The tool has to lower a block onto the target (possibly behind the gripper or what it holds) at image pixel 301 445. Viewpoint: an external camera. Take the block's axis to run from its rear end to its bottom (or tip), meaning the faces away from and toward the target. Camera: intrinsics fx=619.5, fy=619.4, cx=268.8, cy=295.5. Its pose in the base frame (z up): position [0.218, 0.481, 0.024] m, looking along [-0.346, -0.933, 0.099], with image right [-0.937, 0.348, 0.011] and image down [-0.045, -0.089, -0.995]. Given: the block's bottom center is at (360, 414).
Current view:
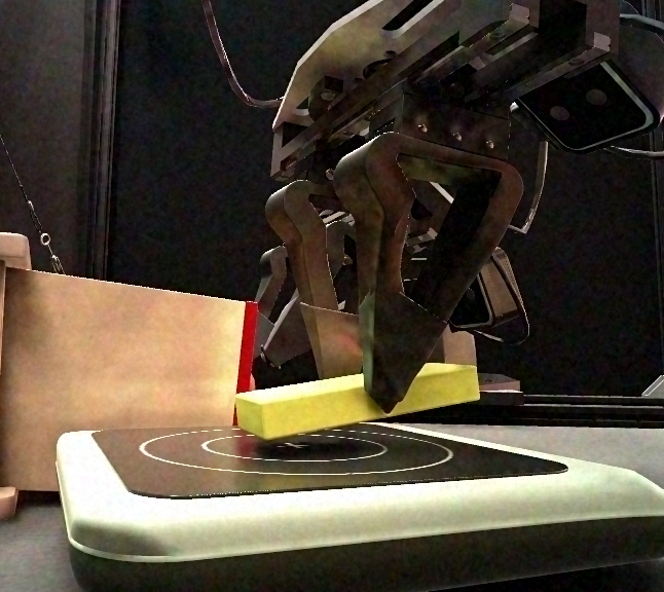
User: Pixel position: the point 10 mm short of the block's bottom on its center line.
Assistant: (357, 384)
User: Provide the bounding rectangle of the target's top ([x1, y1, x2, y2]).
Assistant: [65, 420, 645, 508]
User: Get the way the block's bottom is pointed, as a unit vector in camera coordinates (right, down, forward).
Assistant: [0.11, 0.99, -0.02]
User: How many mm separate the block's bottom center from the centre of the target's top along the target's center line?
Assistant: 10.7 mm
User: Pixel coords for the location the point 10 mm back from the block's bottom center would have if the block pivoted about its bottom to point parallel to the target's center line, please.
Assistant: (360, 384)
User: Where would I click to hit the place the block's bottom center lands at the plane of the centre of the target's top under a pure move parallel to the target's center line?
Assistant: (360, 446)
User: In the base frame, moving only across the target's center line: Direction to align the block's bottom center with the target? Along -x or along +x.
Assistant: +x
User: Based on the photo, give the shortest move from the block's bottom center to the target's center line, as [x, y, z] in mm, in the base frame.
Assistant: [17.9, -8.4, 0.0]
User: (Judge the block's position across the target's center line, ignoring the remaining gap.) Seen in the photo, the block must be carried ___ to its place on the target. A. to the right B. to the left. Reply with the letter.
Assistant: B
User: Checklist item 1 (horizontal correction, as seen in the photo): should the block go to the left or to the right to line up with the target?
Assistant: Left
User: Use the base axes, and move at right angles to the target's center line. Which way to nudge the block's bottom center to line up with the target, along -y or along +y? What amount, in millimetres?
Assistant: -y, 8.4 mm
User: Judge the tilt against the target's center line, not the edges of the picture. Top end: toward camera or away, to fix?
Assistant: away
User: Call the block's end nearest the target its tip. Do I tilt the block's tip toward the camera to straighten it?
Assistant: Yes.
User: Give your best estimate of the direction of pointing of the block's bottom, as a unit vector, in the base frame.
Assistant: [-0.14, -0.03, -0.99]
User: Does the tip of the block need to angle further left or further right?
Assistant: Further left
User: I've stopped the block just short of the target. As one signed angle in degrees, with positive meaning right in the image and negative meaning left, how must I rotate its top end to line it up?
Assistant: 7°
